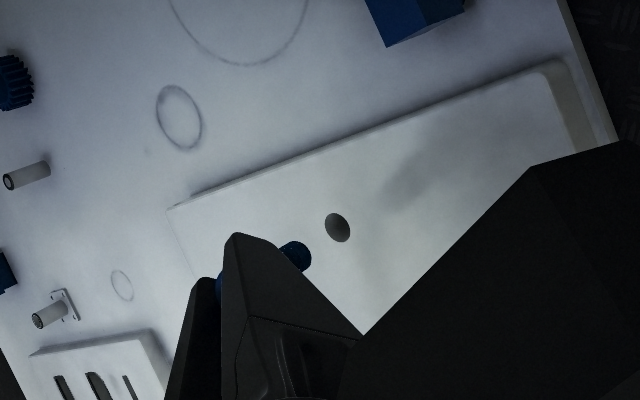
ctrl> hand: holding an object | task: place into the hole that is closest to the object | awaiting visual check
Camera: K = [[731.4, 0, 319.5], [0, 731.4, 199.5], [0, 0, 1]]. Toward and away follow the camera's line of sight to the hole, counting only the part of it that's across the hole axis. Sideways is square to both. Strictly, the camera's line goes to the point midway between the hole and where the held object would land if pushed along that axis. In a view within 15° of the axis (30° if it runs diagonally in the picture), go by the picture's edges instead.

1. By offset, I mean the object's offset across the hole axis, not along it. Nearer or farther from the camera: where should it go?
farther
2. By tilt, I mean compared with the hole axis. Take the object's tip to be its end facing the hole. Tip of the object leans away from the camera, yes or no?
Yes
